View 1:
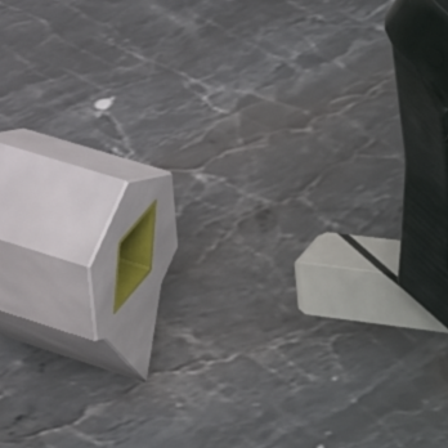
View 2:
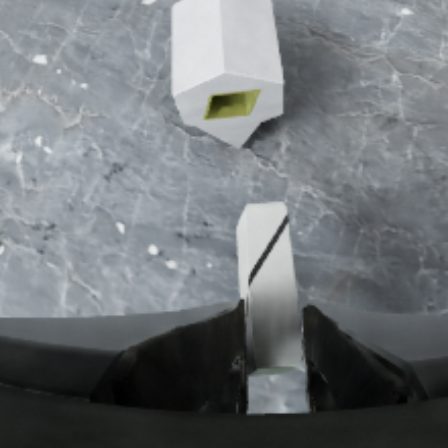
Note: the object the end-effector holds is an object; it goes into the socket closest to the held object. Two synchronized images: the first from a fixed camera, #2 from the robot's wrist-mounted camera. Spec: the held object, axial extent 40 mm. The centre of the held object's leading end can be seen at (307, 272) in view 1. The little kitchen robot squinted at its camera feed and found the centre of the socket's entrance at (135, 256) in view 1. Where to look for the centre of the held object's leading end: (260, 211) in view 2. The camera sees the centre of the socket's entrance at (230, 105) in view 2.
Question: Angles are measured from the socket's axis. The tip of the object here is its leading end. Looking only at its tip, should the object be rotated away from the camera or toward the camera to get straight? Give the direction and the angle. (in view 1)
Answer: Toward the camera, 9.9°

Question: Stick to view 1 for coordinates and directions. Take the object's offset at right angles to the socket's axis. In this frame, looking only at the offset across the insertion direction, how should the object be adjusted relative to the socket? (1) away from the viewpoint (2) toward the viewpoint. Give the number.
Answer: 2

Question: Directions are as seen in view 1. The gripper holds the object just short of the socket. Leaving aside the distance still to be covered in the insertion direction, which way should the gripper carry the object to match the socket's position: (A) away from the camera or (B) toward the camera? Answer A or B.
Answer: B
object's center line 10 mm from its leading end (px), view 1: (355, 278)
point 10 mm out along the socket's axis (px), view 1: (182, 271)
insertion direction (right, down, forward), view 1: [-0.86, -0.26, 0.43]
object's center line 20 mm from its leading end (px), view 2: (266, 286)
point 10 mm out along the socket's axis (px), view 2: (233, 137)
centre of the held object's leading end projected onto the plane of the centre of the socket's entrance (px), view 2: (248, 96)
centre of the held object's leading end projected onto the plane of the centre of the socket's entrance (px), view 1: (147, 223)
